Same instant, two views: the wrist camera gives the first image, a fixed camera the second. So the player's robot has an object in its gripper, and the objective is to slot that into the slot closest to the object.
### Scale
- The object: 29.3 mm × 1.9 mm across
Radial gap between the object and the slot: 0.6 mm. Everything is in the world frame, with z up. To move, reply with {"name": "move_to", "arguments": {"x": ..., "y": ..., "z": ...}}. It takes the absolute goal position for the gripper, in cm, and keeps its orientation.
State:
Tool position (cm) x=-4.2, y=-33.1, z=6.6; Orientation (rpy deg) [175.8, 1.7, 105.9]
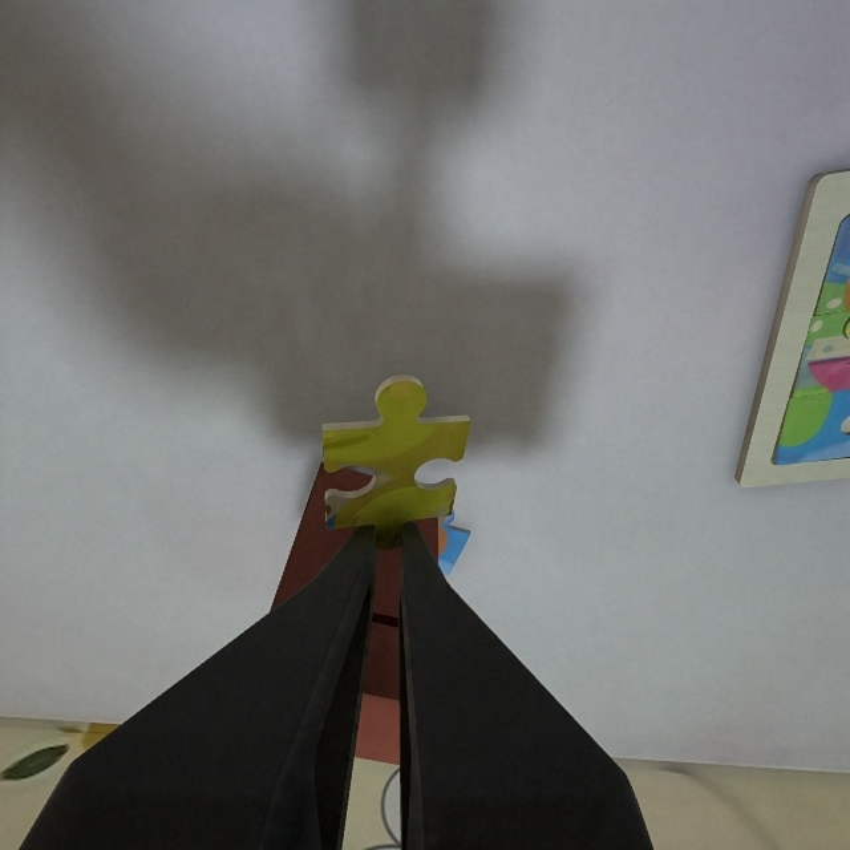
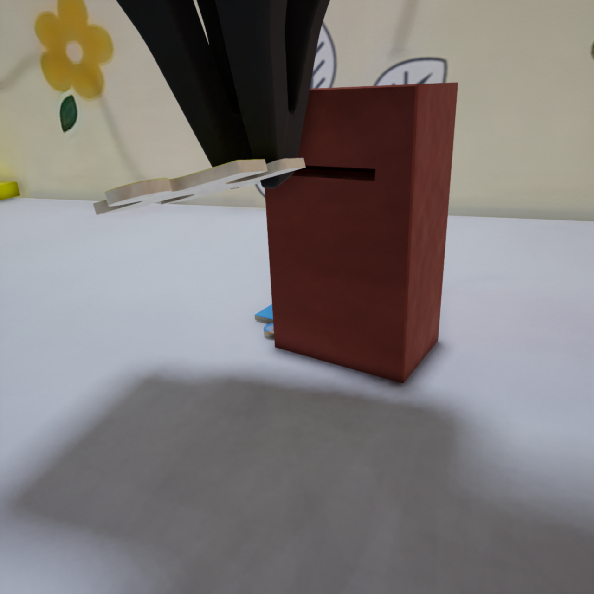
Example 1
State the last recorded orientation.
[175.8, 1.7, 105.9]

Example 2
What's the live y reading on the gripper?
-33.1
